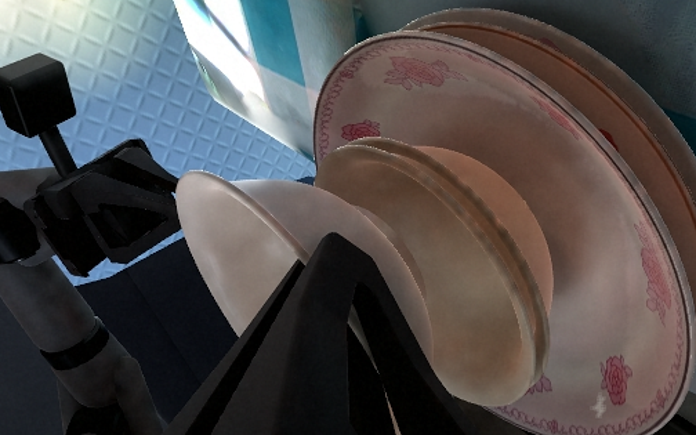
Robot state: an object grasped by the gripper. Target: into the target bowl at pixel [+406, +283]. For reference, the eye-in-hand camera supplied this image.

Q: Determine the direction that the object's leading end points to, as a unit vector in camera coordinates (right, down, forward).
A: [0.73, -0.52, 0.44]

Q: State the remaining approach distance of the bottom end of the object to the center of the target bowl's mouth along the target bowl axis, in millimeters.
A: 11 mm

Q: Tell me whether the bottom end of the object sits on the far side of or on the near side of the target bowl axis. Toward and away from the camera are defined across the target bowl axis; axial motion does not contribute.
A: near side

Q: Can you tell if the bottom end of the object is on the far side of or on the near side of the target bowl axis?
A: near side

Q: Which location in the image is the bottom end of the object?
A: [375, 264]

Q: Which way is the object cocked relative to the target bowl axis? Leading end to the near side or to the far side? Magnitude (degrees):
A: 3° to the far side

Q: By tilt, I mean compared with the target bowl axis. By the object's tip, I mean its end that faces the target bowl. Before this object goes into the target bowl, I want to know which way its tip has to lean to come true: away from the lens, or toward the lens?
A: Toward the lens

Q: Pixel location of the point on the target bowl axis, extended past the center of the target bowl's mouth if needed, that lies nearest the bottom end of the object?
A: [385, 298]

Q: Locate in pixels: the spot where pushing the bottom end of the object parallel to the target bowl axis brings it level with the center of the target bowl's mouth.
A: [397, 248]

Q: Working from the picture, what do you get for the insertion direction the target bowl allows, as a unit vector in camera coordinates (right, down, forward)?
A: [0.76, -0.53, 0.39]
